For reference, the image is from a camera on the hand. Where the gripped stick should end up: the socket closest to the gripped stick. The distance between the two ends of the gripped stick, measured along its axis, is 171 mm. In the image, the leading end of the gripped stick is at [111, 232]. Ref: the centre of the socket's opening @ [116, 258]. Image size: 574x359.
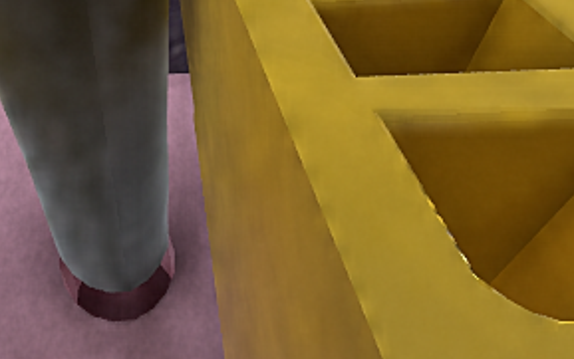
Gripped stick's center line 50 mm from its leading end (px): [91, 119]
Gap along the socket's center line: 9.3 mm
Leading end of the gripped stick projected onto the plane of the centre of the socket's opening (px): [115, 249]
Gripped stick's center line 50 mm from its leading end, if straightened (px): [80, 102]
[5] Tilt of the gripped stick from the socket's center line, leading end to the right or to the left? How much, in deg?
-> Left, 1.1°
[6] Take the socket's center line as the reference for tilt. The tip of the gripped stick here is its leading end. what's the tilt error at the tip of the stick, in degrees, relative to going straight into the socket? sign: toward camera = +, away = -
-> -3.4°
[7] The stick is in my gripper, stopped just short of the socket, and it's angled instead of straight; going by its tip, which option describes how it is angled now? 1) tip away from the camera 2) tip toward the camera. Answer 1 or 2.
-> 1
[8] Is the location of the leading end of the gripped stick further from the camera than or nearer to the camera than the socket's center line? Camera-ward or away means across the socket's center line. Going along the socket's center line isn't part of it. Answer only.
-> Further
